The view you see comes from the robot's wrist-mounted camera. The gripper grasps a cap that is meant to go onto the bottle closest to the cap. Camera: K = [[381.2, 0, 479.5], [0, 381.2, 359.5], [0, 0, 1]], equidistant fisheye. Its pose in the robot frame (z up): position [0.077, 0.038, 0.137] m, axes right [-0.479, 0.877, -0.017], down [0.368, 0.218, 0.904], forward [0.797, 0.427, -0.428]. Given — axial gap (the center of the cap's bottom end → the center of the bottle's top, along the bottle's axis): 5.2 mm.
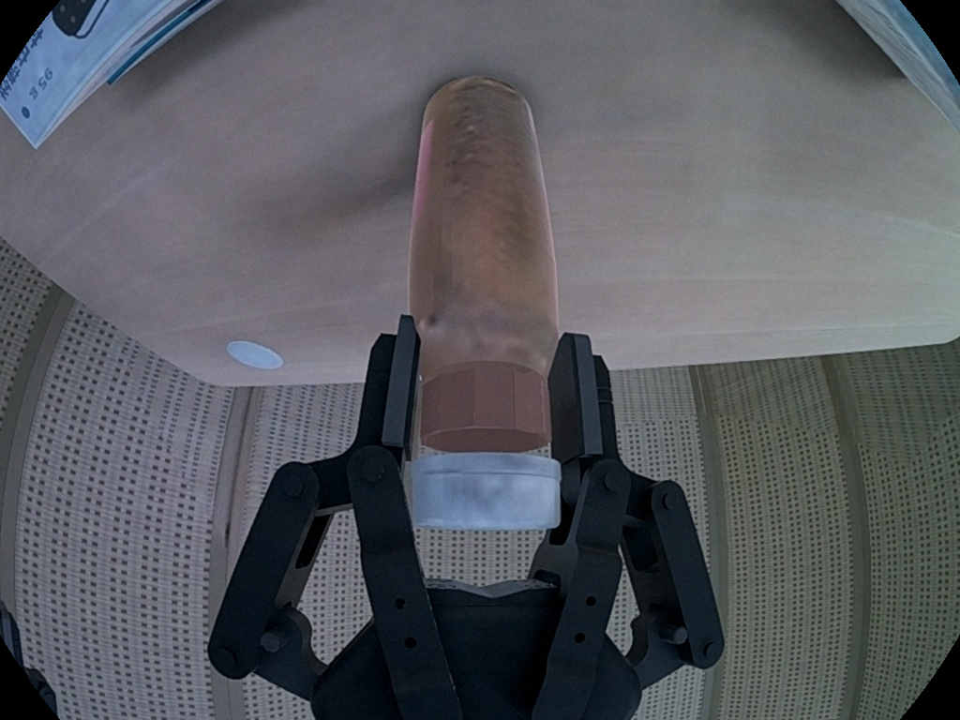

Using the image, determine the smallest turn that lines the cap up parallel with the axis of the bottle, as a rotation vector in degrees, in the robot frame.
[0, 0, 0]
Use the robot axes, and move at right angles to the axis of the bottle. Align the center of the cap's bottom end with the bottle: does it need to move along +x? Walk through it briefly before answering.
Move right ≈ -0.3 mm, along [-0.49, 0.87, 0.00]
Move to the far side ≈ -5.7 mm, along [0.87, 0.49, 0.00]
x: -0.3 × -0.49 + -5.7 × 0.87 = -4.8 mm
Final answer: No
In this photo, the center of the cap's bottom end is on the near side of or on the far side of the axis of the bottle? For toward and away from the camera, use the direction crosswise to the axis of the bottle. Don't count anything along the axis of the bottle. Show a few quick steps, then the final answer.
Leading end at [485, 466], bottle at [485, 444]
Gap along the axis ≈ 5.2 mm
Pushed straight on, it lands at [486, 448]
Its miss has a component of 4.5 px to the far side
Scale that way ≈ 0.78 px/mm
Offset = 4.5 / 0.78 = 5.8 mm
Final answer: Far side
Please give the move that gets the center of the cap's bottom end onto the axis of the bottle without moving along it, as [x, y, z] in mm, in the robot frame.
[-4.9, -3.1, 0.0]
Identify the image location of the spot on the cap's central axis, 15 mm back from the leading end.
[485, 520]
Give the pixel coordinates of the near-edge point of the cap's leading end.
[486, 451]
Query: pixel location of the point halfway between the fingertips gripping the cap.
[492, 353]
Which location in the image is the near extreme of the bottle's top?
[485, 426]
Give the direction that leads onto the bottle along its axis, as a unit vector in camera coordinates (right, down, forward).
[0.02, -0.90, 0.43]
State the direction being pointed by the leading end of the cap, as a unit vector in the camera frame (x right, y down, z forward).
[0.01, -0.90, 0.43]
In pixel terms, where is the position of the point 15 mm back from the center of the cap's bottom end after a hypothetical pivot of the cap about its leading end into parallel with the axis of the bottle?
[485, 520]
